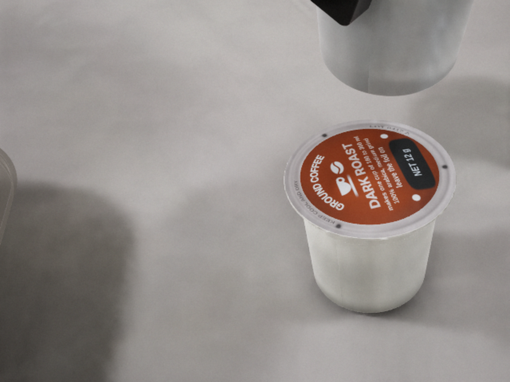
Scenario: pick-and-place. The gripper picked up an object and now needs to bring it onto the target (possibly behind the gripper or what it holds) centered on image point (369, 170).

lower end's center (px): (388, 48)
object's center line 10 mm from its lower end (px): (390, 20)
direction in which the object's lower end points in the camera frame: [0.06, 0.58, 0.81]
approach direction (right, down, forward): [0.10, 0.70, 0.70]
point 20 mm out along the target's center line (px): (369, 118)
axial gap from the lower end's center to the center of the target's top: 0.0355 m
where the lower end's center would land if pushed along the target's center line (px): (386, 144)
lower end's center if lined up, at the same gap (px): (369, 73)
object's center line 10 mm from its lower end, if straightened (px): (388, 16)

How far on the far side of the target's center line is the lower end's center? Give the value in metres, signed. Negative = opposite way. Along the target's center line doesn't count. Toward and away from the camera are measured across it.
0.0112

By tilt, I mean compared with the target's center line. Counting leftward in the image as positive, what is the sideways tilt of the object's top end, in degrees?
-3.1°

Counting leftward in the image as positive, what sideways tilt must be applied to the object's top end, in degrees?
3.1°

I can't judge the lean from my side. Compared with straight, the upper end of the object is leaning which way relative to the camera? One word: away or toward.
toward

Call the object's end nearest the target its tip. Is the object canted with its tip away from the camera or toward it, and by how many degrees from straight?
Tip away from the camera, 8.8°
